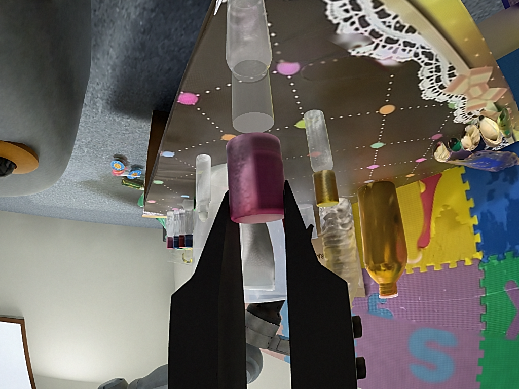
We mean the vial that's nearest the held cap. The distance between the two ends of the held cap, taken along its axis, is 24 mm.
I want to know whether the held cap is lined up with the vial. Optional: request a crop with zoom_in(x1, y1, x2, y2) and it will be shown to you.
zoom_in(170, 70, 340, 240)
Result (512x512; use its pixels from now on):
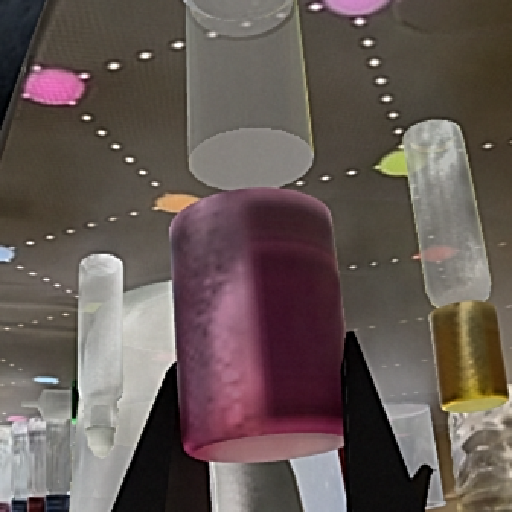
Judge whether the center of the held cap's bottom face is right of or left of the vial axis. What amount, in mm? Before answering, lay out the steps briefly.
Leading end at (250, 225), vial at (251, 161)
Gap along the axis ≈ 4.5 mm
Pushed straight on, it lands at (248, 188)
Its miss has a component of 4.5 px left
Scale that way ≈ 9.72 px/mm
Offset = 4.5 / 9.72 = 0.5 mm
So: 0.5 mm left
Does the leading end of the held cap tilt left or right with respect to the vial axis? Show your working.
Leading end at (250, 225)
20 mm back along its center line: (267, 413)
If it were straight, that would be at (262, 414)
The difference has a component of 5.6 px right
At about 10.45 px/mm, that's 5.6 / 10.45 = 0.5 mm
Its tail end leans asin(0.5 / 20) = 1° that way, so its leading end points left
So: Left
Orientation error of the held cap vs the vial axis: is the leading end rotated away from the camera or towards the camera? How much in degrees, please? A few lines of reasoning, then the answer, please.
If it were straight, the held cap would be seen about 64° from end-on
It's seen about 63° from end-on
Its tail end leans 64 - 63 = 1° towards the camera, so its leading end points away from the camera
So: 1° away
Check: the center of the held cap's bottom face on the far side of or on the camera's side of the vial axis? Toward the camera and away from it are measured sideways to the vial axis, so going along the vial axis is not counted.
Far side
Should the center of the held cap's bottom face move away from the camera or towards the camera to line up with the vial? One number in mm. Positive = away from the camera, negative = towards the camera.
-5.5
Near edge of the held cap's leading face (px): (247, 185)
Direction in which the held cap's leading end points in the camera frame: [-0.09, -0.96, 0.27]
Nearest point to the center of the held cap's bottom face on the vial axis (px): (253, 200)
